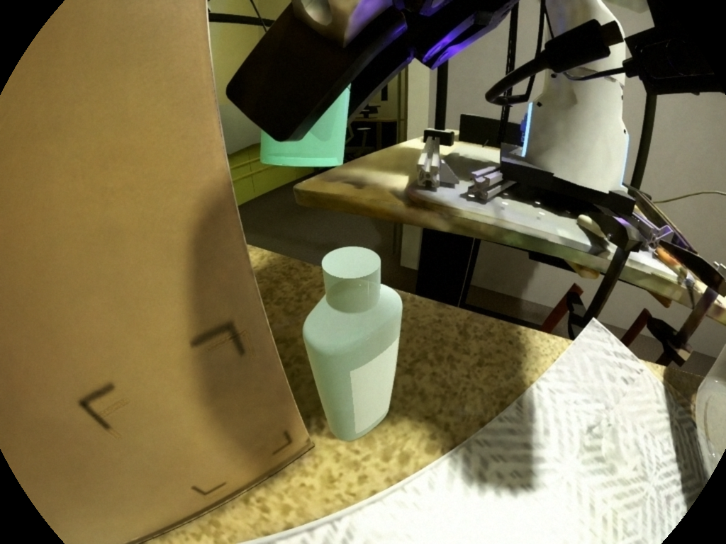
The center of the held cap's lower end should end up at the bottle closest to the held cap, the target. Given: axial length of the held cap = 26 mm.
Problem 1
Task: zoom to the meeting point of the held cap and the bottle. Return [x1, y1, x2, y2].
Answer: [230, 110, 450, 330]
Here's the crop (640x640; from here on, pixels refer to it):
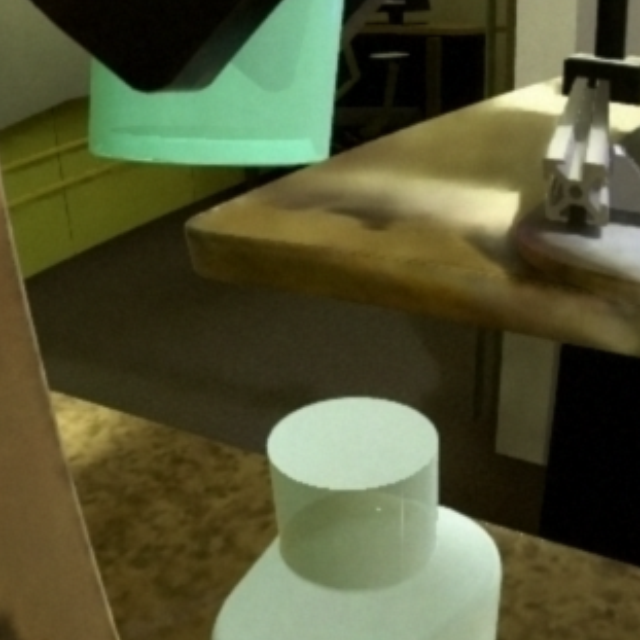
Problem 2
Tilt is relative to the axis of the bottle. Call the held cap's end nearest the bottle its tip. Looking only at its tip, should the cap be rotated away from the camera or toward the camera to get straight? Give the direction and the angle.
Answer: Away from the camera, 6°
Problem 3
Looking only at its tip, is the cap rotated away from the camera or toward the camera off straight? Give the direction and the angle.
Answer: Toward the camera, 6°
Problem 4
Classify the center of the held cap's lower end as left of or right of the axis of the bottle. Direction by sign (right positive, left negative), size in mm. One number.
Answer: -11.9
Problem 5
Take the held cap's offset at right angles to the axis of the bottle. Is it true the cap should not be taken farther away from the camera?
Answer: Yes
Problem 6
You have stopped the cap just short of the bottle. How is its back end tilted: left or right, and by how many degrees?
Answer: Right, 8°
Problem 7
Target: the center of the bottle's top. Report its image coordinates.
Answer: [352, 439]
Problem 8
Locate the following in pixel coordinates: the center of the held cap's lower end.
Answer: [208, 153]
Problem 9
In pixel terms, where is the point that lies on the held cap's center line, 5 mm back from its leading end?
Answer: [211, 100]
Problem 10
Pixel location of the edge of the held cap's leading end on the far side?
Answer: [214, 143]
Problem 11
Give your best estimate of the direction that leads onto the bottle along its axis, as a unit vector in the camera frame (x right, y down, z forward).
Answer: [0.01, 0.82, 0.57]
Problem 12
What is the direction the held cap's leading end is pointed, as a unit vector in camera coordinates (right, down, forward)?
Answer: [-0.10, 0.88, 0.46]
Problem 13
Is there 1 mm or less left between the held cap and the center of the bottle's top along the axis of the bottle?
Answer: no
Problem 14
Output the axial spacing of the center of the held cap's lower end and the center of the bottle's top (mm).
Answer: 29.0 mm
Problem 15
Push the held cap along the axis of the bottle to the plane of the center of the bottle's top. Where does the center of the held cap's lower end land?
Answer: [237, 418]
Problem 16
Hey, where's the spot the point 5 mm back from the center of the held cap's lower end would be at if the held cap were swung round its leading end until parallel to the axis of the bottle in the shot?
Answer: [204, 101]
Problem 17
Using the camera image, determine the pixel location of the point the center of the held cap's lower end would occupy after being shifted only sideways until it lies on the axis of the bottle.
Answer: [341, 156]
